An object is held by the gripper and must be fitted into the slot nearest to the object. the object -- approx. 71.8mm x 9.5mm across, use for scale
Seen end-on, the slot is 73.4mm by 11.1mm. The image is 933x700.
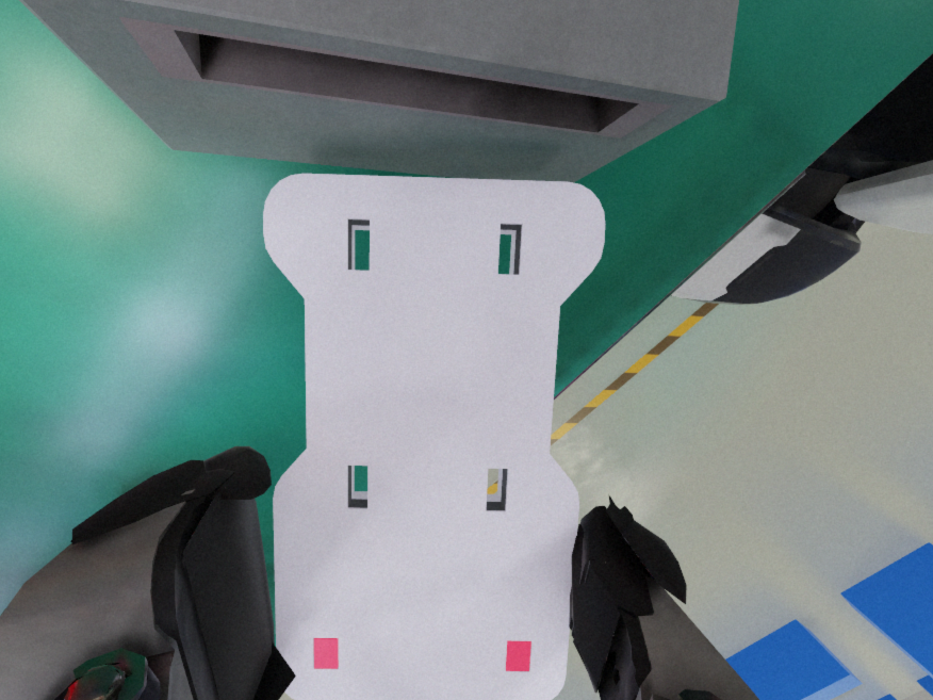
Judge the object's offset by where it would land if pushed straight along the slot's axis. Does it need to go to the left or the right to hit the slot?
left
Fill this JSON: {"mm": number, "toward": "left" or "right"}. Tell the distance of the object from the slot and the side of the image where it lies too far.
{"mm": 1.7, "toward": "right"}
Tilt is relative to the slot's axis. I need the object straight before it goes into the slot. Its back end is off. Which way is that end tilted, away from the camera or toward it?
Toward the camera.
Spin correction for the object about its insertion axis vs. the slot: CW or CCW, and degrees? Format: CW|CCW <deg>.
CW 12
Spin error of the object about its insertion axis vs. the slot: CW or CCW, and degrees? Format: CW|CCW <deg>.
CCW 12
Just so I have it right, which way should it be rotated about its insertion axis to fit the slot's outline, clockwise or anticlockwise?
Clockwise
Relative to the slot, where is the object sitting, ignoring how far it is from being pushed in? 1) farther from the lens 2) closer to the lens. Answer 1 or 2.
1
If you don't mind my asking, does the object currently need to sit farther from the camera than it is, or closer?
closer
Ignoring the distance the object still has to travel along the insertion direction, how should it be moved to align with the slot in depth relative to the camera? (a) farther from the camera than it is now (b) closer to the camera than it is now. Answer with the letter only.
b
